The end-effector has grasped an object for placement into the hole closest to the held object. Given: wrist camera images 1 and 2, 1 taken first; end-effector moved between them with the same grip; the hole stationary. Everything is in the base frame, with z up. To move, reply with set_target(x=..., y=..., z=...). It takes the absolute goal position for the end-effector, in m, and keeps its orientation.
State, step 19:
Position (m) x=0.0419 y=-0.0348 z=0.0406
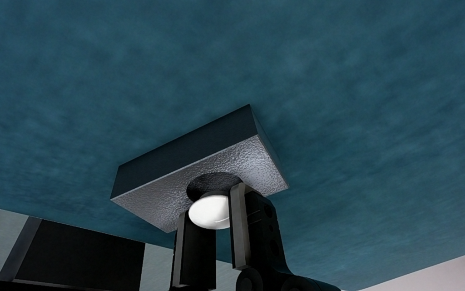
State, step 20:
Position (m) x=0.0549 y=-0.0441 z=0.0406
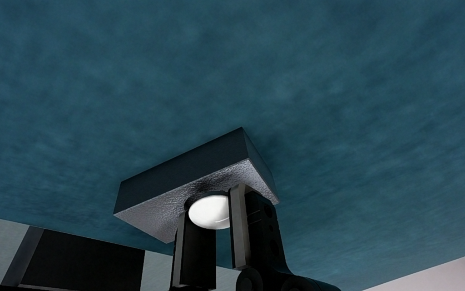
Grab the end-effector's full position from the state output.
x=0.0549 y=-0.0441 z=0.0406
